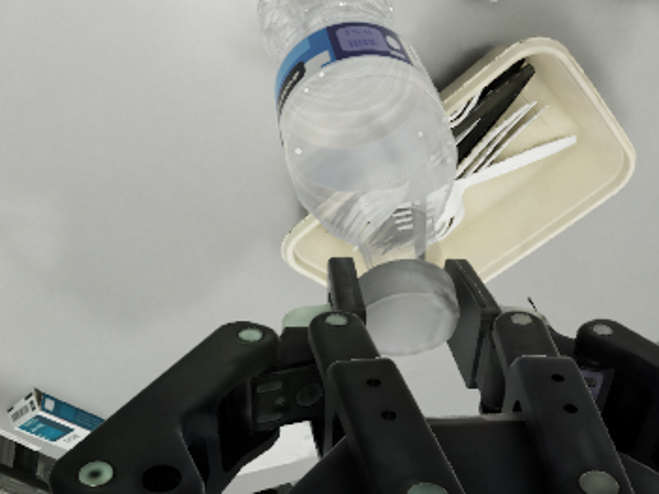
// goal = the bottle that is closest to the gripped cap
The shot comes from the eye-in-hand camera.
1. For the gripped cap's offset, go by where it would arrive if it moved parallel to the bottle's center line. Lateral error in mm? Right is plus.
-3 mm

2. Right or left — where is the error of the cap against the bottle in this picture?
Left

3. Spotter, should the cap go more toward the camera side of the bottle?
No

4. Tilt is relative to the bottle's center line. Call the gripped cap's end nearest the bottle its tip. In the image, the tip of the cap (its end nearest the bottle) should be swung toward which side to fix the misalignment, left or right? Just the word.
left

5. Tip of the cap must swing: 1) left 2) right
1

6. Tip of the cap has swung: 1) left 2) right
2
